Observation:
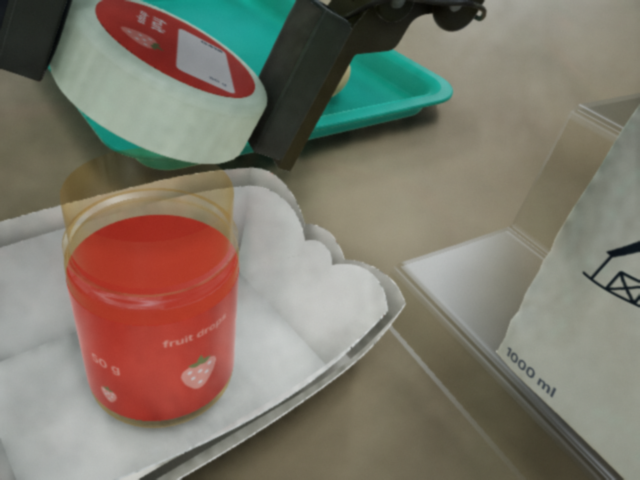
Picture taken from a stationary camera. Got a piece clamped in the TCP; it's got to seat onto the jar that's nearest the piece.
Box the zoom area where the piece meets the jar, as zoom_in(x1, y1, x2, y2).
zoom_in(0, 0, 310, 310)
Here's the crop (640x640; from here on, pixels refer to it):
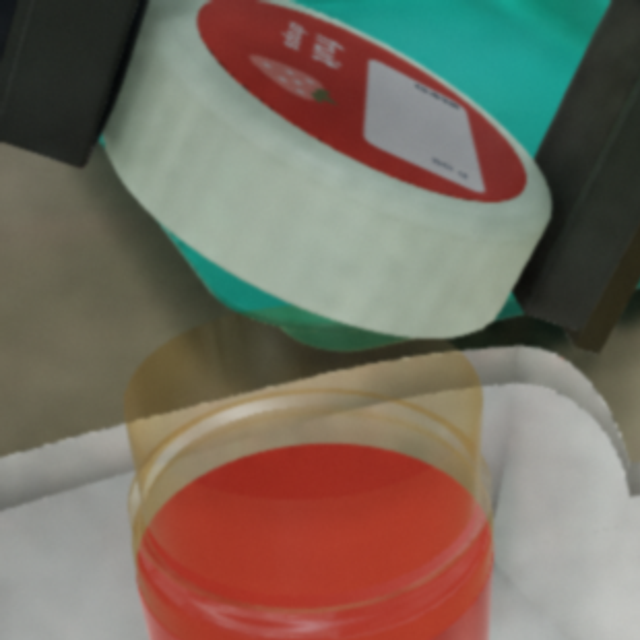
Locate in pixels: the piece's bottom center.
(318, 212)
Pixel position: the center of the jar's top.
(310, 390)
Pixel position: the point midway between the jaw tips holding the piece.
(293, 277)
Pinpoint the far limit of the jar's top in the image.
(304, 302)
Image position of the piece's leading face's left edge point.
(101, 127)
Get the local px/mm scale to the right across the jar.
7.6
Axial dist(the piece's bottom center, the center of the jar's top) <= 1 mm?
no
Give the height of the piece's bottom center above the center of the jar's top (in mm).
20
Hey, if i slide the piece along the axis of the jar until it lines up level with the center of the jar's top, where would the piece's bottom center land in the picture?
(327, 338)
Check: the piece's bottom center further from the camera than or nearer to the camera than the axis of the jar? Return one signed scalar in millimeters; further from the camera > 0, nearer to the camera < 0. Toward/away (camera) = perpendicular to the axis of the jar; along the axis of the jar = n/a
13
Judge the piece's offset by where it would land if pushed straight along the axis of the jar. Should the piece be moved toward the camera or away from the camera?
toward the camera
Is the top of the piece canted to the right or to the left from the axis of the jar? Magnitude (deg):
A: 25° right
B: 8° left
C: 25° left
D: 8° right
A
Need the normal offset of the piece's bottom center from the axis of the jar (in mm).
14
